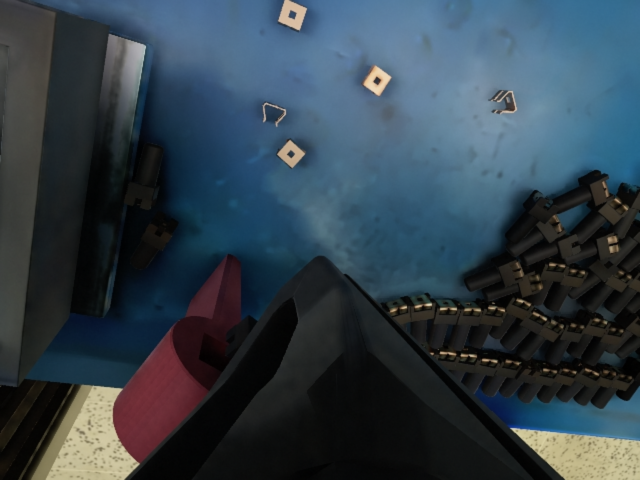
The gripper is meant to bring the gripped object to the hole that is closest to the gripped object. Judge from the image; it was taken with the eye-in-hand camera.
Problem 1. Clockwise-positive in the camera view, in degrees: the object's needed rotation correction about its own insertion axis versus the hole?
6°
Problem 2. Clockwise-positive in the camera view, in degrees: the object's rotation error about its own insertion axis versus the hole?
-6°
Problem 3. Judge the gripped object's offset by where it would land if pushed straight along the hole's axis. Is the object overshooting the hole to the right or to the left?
right
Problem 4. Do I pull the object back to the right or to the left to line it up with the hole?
left
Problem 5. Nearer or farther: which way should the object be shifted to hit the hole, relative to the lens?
Farther
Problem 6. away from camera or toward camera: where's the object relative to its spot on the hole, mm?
toward camera, 3 mm
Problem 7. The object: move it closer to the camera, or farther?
Farther
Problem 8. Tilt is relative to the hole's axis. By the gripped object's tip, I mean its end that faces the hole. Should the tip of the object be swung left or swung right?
It should be swung right.
